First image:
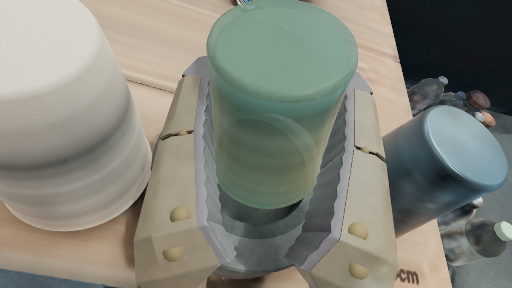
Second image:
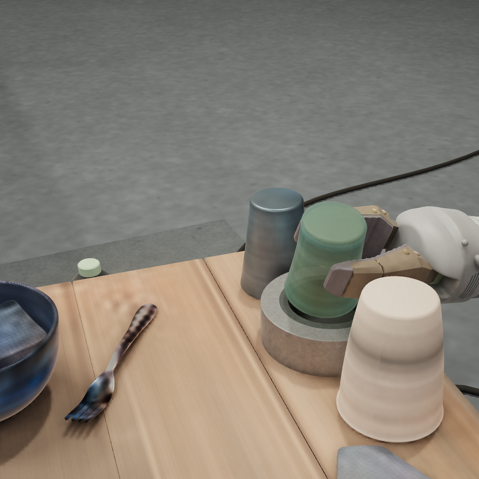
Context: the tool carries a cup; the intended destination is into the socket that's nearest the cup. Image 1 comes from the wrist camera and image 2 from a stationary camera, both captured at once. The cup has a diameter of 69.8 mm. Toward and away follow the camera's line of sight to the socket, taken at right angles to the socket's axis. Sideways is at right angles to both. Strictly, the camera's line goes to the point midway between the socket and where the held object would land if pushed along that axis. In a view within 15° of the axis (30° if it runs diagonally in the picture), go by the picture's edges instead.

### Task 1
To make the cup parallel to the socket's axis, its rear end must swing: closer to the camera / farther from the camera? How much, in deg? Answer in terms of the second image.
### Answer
12 deg farther

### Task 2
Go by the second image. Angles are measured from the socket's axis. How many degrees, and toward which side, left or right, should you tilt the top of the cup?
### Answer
6 degrees, left

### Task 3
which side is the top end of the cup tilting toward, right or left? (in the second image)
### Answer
right
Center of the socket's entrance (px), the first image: (254, 166)
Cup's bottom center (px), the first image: (266, 155)
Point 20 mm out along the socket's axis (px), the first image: (264, 151)
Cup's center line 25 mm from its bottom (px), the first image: (269, 132)
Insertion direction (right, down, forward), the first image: [-0.27, 0.49, 0.83]
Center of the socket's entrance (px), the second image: (327, 300)
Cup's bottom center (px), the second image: (321, 290)
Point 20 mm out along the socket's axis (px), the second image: (328, 282)
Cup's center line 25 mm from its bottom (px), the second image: (325, 271)
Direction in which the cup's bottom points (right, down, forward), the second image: [-0.06, 0.74, 0.67]
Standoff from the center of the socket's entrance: 9.5 mm
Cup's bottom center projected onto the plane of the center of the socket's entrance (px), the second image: (321, 299)
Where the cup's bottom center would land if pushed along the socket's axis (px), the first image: (262, 161)

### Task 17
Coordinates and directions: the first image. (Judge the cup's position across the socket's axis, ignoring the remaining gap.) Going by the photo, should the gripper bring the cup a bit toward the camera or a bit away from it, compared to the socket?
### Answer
A bit toward the camera, 5.8 mm.

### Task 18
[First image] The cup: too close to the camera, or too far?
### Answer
Too far
